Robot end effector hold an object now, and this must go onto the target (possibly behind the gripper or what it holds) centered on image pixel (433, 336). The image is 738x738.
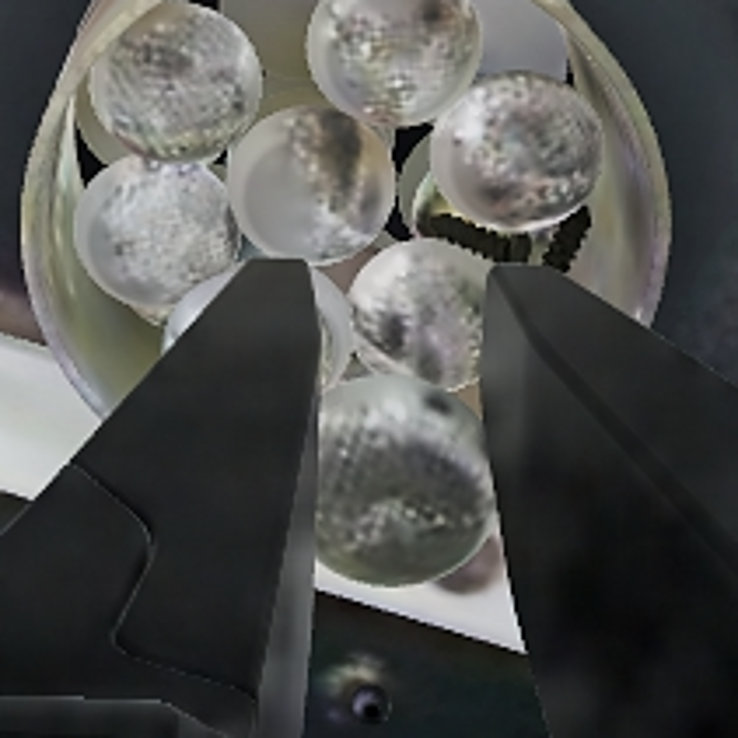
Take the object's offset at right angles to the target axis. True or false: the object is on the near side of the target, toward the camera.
True

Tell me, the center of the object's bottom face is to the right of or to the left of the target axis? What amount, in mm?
left, 5.7 mm
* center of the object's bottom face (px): (387, 473)
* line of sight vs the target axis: 32°
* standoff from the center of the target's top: 34.6 mm
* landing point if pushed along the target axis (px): (348, 234)
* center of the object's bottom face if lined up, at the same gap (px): (496, 600)
